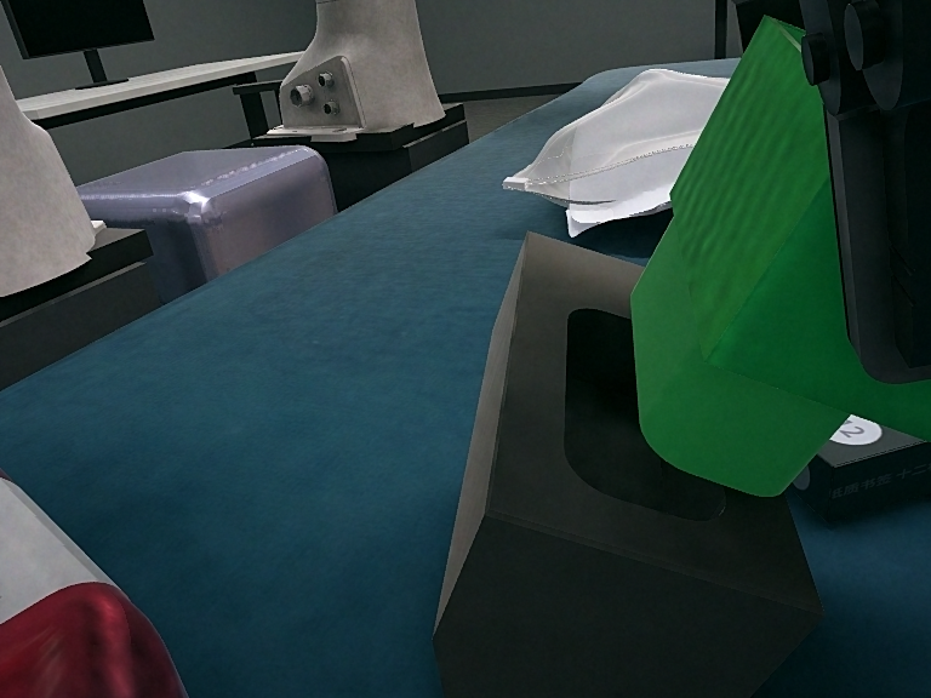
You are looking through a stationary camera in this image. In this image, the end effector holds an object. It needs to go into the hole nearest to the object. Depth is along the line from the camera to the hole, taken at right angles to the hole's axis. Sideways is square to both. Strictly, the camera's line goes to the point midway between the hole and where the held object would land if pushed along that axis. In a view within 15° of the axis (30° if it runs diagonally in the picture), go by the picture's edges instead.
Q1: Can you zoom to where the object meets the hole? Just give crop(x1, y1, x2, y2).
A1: crop(390, 70, 930, 610)
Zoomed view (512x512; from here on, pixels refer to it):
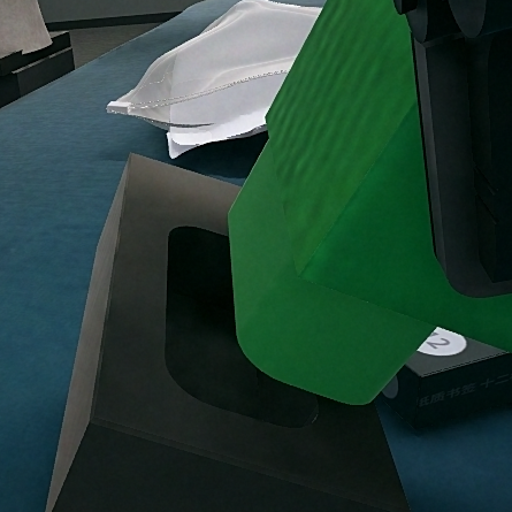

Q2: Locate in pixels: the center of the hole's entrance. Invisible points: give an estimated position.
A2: (233, 309)

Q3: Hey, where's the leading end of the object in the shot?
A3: (292, 291)

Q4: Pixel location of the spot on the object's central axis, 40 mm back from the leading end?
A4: (404, 125)

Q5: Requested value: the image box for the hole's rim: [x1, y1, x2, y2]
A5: [164, 226, 318, 425]

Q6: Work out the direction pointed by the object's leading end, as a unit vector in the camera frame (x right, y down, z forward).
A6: [-0.30, 0.75, 0.59]

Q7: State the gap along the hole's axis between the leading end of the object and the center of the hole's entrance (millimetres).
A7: 4.7 mm

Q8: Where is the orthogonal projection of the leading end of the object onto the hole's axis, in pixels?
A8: (243, 292)

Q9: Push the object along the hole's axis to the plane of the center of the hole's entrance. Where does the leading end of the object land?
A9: (282, 308)

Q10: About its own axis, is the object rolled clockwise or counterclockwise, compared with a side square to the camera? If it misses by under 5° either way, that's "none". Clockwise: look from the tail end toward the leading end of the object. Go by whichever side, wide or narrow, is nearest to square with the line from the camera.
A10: Counterclockwise

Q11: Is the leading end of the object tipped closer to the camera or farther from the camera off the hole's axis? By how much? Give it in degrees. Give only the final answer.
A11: Farther, 1°

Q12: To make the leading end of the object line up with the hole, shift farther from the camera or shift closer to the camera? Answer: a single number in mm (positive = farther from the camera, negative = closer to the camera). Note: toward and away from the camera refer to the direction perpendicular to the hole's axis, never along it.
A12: -9.6

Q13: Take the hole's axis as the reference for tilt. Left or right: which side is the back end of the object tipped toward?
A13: Right

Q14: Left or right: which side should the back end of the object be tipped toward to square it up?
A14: Left

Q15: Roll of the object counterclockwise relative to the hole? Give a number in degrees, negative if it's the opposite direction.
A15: 0
